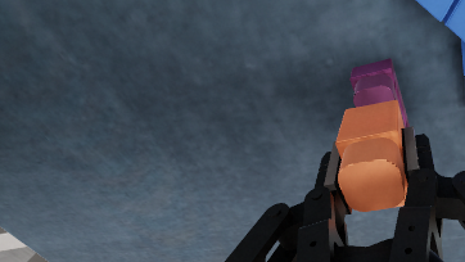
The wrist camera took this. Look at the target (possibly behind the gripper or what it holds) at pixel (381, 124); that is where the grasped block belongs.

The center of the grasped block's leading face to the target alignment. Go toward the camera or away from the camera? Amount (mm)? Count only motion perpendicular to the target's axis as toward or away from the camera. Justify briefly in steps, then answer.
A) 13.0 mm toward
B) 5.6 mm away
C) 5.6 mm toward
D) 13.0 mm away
Leading end at (384, 150), target at (381, 124)
Gap along the axis ≈ 38.0 mm
Pushed straight on, it lands at (384, 117)
Its miss has a component of 6.6 px toward the camera
Scale that way ≈ 1.18 px/mm
Offset = 6.6 / 1.18 = 5.6 mm
Answer: B
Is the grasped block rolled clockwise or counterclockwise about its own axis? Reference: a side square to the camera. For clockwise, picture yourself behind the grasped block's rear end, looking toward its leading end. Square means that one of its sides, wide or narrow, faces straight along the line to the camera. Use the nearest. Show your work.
Across its leading end, its midline runs from (359, 154) to (408, 145)
Square to the camera, that would run from (358, 149) to (409, 151)
So it's rolled about 16° counterclockwise
Answer: Counterclockwise
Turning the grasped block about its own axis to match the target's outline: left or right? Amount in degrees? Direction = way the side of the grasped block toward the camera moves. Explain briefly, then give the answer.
Across its leading end, its midline runs from (359, 154) to (408, 145)
Matched to the target, that would run from (360, 155) to (408, 144)
So it's rolled about 2° right
Answer: Left, 2°
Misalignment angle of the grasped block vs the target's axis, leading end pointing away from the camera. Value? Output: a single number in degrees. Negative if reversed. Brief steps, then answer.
If it were straight, the grasped block would be seen about 37° from end-on
It's seen about 32° from end-on
Its rear end leans 37 - 32 = 5° toward the camera, so its leading end points away from the camera
Answer: 5
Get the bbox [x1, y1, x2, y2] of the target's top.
[349, 82, 410, 160]
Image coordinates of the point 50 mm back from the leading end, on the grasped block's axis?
(381, 204)
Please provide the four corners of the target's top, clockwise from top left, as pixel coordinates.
(349, 92), (390, 82), (410, 152), (374, 160)
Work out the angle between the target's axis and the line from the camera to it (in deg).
33°
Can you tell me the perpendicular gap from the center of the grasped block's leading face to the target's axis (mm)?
5.9 mm
